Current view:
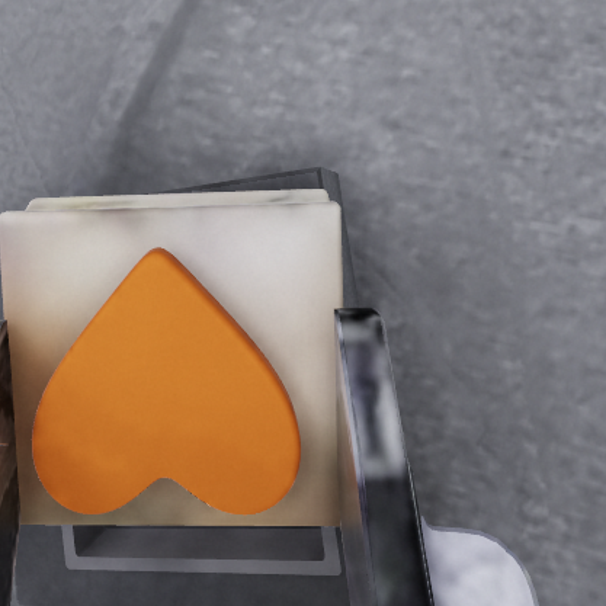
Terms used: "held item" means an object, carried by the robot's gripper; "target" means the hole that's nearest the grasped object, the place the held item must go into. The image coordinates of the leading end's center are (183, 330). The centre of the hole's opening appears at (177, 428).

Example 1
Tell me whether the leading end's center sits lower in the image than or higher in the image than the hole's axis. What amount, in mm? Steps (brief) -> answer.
Leading end at (183, 330), hole at (177, 428)
Gap along the axis ≈ 19.4 mm
Pushed straight in, it lands at (215, 313)
Its miss has a component of 117.3 px up in the image
Scale that way ≈ 5.09 px/mm
Offset = 117.3 / 5.09 = 23.0 mm
Answer: 23.0 mm higher
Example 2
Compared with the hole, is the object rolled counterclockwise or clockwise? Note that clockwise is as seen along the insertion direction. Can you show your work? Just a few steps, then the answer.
Across its leading end, its midline runs from (41, 332) to (330, 328)
Matched to the hole, that would run from (43, 350) to (328, 309)
So it's rolled about 7° clockwise
Answer: clockwise
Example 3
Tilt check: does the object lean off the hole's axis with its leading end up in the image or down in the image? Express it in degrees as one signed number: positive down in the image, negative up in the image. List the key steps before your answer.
Leading end at (183, 330)
20 mm back along its center line: (171, 375)
If it were straight, that would be at (138, 353)
The difference has a component of 20.1 px down in the image
At about 7.03 px/mm, that's 20.1 / 7.03 = 2.9 mm
Its rear end leans asin(2.9 / 20) = 8° that way, so its leading end points up in the image
Answer: -8
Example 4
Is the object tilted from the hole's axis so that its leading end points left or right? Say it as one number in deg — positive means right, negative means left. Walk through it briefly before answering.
Leading end at (183, 330)
20 mm back along its center line: (171, 375)
If it were straight, that would be at (138, 353)
The difference has a component of 31.1 px right
At about 6.45 px/mm, that's 31.1 / 6.45 = 4.8 mm
Its rear end leans asin(4.8 / 20) = 14° that way, so its leading end points left
Answer: -14
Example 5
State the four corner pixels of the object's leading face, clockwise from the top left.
(33, 197), (326, 188), (334, 464), (49, 464)
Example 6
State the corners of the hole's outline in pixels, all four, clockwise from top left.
(49, 314), (286, 289), (325, 561), (75, 556)
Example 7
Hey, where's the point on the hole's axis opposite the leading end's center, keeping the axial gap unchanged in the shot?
(139, 462)
